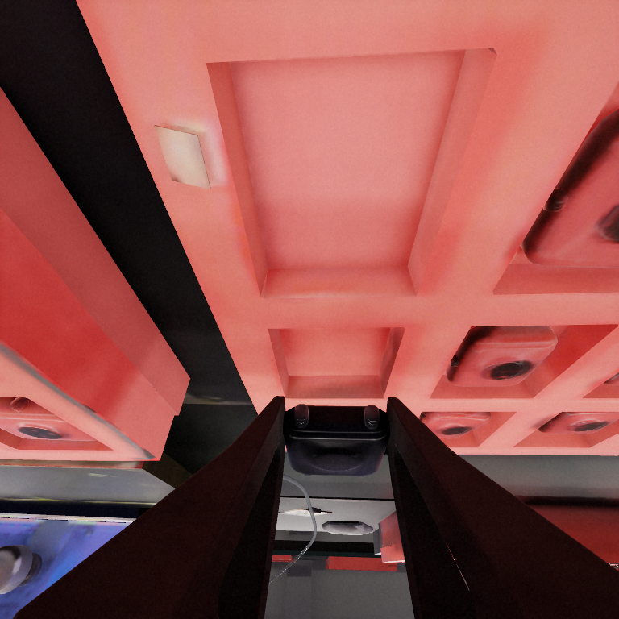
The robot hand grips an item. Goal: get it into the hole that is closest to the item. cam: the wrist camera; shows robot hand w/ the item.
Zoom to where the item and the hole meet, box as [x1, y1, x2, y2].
[180, 250, 490, 560]
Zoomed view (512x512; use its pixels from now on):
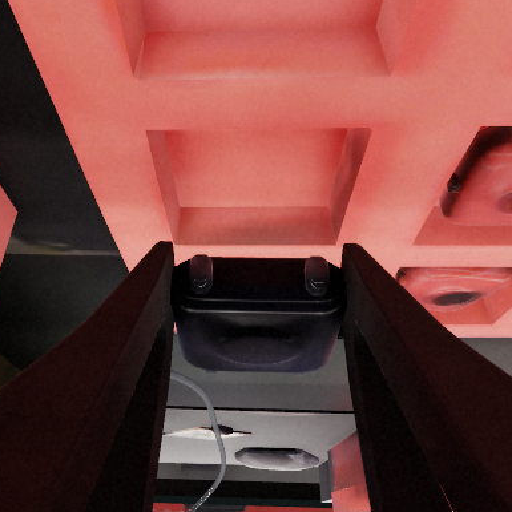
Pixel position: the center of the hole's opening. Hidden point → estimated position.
(255, 196)
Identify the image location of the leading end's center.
(256, 300)
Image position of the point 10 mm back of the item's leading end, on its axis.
(256, 348)
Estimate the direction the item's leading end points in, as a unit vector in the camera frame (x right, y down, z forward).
[0.04, -0.72, 0.70]
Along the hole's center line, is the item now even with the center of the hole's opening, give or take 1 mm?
No
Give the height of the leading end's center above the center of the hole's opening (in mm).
27.5 mm
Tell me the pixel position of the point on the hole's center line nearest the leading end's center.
(258, 306)
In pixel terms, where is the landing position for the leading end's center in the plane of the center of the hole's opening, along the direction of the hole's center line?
(253, 189)
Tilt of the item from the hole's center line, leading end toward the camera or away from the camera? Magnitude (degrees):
Away, 5.6°
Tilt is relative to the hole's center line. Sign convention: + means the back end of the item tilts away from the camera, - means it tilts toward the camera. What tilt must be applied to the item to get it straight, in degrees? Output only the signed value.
+5.6
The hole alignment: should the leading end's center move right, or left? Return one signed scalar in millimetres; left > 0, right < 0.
-0.5
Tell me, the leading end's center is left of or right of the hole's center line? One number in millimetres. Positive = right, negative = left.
-0.5
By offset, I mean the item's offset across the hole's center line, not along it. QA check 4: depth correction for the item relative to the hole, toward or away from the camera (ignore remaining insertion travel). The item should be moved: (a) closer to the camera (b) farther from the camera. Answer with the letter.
b
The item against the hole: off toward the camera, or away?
toward the camera
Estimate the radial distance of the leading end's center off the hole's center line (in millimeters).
3.9 mm
